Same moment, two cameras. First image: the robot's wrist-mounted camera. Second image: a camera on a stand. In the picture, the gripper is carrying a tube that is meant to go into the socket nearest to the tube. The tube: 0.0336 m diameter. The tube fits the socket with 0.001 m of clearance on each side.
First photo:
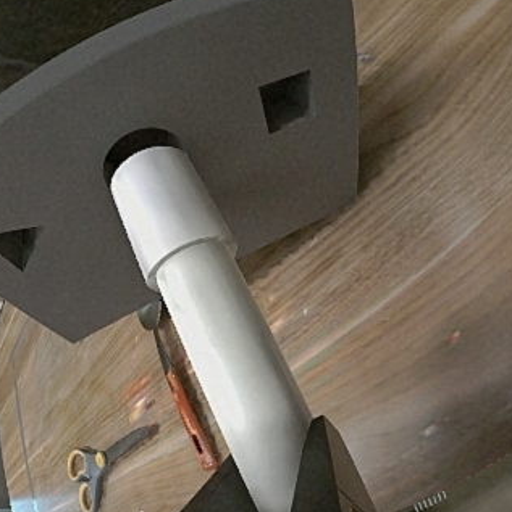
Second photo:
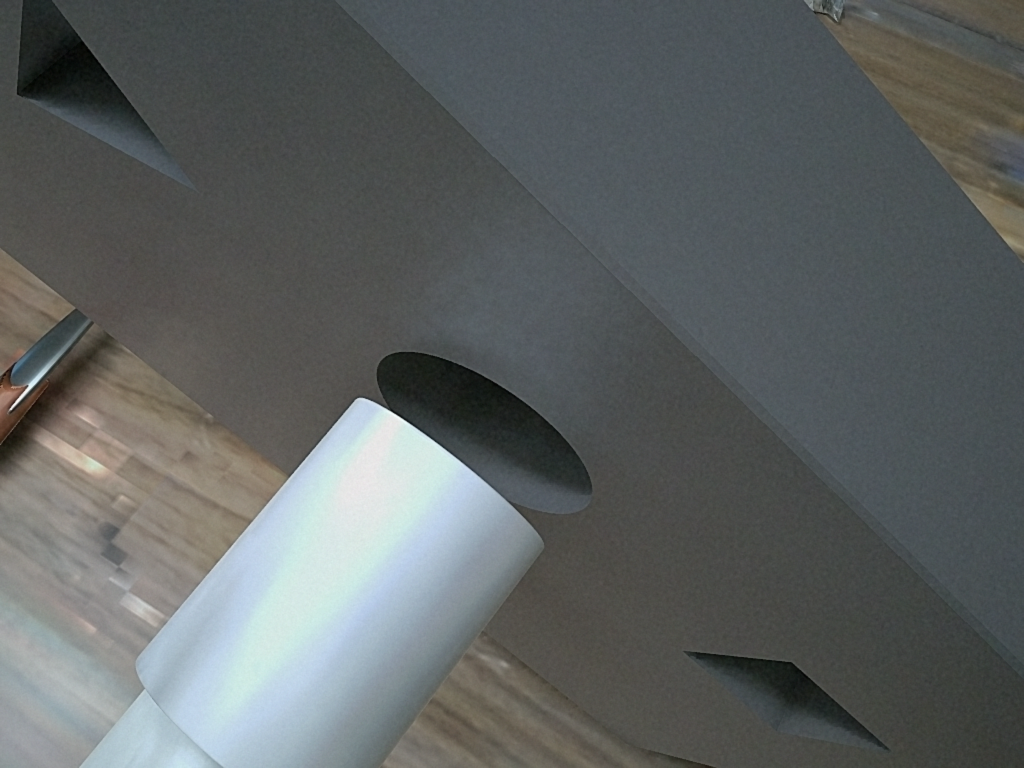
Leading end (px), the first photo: [151, 178]
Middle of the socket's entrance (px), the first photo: [145, 166]
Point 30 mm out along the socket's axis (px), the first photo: [165, 208]
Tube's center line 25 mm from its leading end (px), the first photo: [173, 224]
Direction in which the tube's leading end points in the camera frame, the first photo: [-0.40, -0.86, 0.30]
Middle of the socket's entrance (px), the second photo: [481, 437]
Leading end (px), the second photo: [450, 473]
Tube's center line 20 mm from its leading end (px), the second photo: [358, 588]
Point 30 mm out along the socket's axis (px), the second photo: [359, 617]
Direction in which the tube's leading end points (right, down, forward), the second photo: [0.61, -0.76, 0.23]
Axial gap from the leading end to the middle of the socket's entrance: 6 mm
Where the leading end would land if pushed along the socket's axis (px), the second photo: [473, 439]
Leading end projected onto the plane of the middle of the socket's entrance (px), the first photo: [147, 170]
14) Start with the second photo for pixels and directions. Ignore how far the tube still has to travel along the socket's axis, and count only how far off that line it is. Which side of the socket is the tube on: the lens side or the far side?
the far side
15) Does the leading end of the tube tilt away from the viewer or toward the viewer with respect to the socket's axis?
Toward
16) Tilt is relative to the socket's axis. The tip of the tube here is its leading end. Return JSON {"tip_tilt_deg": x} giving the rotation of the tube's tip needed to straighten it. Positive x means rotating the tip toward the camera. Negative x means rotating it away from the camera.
{"tip_tilt_deg": -12}
